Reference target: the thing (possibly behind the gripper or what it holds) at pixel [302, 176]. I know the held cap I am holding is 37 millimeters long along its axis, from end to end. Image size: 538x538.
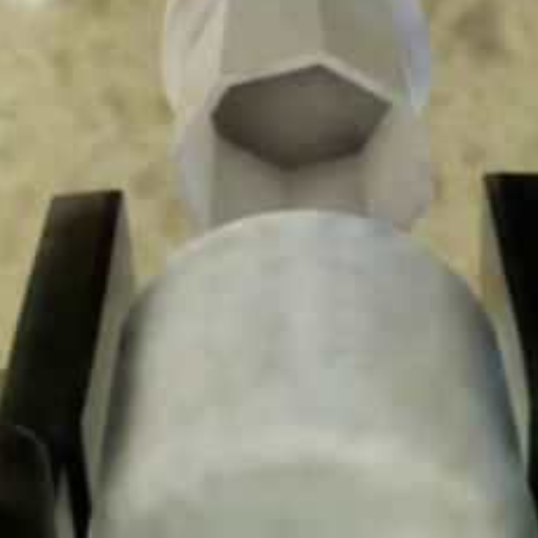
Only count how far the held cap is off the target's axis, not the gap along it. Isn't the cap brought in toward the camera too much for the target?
No
